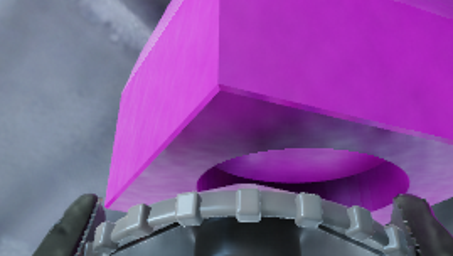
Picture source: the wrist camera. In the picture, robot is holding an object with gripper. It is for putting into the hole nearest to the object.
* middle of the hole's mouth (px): (300, 190)
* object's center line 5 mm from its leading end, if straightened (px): (247, 228)
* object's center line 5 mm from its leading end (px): (247, 227)
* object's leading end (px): (246, 198)
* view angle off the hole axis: 71.8°
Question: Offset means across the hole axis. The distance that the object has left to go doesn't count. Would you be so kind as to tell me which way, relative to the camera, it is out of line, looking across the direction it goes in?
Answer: Toward the camera
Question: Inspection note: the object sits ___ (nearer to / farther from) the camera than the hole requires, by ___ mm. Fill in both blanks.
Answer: Nearer to, 14.8 mm
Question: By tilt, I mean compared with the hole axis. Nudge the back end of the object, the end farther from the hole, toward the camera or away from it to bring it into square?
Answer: Away from it
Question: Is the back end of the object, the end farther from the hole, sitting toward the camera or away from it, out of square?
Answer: Toward the camera
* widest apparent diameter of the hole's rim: 213 px
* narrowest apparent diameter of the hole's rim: 74 px
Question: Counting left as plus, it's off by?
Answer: 10.6 mm
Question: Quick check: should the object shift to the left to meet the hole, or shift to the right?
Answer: It should shift to the right.
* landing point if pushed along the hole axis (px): (245, 164)
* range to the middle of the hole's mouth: 12.2 cm
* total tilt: 8.3°
